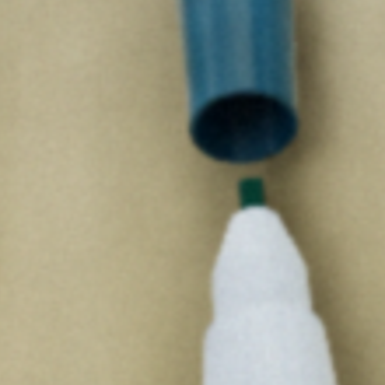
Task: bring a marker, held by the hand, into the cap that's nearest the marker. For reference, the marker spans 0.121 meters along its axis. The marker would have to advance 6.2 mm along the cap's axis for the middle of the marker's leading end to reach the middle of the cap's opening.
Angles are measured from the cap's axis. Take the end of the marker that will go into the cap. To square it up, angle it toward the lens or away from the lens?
Toward the lens
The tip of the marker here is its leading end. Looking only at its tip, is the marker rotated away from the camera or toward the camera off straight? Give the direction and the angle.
Away from the camera, 3.2°
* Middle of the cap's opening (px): (244, 128)
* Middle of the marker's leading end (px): (251, 179)
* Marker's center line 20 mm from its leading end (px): (262, 309)
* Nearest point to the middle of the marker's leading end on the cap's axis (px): (247, 169)
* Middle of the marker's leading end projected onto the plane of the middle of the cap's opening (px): (247, 138)
